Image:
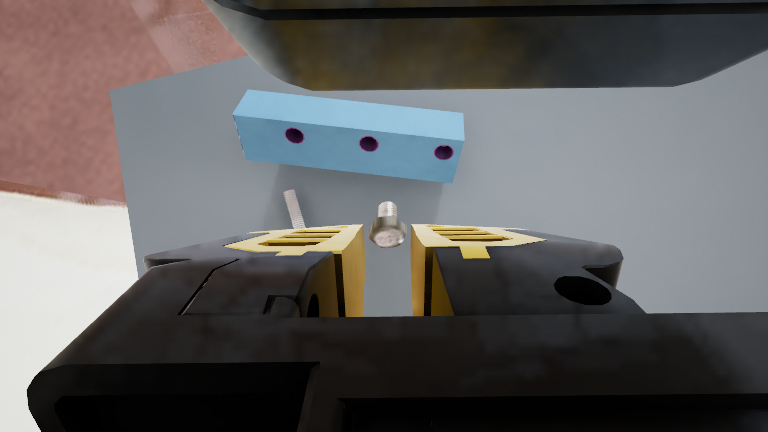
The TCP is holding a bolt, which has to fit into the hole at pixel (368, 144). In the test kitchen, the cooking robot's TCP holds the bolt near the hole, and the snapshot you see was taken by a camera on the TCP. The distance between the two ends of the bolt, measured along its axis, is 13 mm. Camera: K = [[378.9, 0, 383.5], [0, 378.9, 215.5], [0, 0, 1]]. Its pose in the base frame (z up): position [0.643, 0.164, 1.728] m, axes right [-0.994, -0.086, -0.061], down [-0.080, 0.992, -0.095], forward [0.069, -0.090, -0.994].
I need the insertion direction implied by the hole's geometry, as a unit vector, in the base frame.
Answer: [0.00, -0.81, -0.58]

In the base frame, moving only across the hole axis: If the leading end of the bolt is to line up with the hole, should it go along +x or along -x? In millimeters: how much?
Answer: +x, 10.0 mm

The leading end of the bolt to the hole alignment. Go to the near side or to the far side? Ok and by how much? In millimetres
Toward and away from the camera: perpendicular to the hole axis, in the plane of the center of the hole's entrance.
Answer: near side, 0.5 mm

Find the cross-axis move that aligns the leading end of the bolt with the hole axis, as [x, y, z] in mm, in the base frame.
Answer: [10.0, -1.1, 1.5]

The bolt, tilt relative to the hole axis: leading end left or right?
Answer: left

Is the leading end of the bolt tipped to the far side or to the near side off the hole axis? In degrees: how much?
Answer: far side, 5.8 deg

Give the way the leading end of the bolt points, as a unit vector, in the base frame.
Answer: [0.10, -0.76, -0.65]
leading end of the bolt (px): (387, 208)
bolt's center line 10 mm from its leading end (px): (387, 230)
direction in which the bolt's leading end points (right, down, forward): [0.01, -0.70, 0.72]
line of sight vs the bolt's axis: 42.9 deg
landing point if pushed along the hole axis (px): (395, 149)
